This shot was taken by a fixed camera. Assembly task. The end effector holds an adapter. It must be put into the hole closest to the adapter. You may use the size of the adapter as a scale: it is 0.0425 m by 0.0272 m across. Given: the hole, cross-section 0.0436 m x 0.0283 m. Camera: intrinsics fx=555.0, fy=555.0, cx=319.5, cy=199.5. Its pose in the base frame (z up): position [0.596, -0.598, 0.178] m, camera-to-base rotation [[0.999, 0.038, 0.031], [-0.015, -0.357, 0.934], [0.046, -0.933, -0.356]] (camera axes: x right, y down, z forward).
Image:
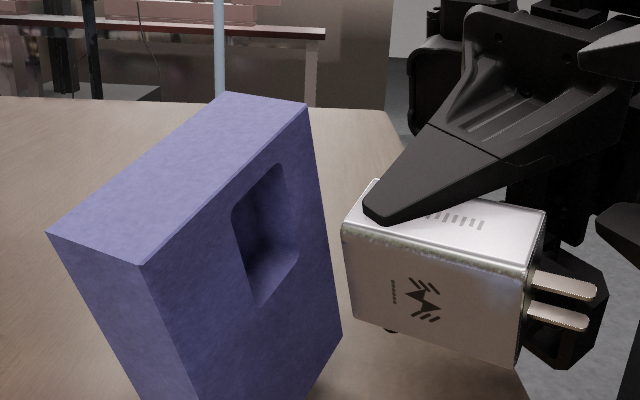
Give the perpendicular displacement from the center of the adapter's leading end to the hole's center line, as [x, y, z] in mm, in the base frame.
[-7.0, -12.0, 2.1]

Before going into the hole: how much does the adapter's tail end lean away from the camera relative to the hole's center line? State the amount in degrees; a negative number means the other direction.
0

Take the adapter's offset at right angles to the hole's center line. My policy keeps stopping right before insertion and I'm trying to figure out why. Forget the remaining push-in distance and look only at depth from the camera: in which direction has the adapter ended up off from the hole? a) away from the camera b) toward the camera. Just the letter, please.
a

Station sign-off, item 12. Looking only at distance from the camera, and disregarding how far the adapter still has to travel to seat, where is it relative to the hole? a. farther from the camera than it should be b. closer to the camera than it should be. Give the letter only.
a

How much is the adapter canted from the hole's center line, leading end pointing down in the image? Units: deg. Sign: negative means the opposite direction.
1

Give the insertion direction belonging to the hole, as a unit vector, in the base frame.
[-0.86, 0.51, 0.00]

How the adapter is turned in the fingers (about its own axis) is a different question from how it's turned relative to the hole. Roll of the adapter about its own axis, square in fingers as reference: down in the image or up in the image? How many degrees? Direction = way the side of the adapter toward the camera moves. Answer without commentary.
Down, 1°

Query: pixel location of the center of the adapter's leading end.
[363, 249]

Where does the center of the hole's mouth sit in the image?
[268, 237]

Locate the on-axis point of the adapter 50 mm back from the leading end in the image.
[523, 291]

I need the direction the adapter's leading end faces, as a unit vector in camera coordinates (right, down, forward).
[-0.87, -0.20, 0.45]

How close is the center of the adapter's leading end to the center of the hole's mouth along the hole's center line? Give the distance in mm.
27.7 mm

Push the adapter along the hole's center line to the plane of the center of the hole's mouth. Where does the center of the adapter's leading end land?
[291, 228]

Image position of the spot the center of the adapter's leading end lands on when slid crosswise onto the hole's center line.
[344, 259]
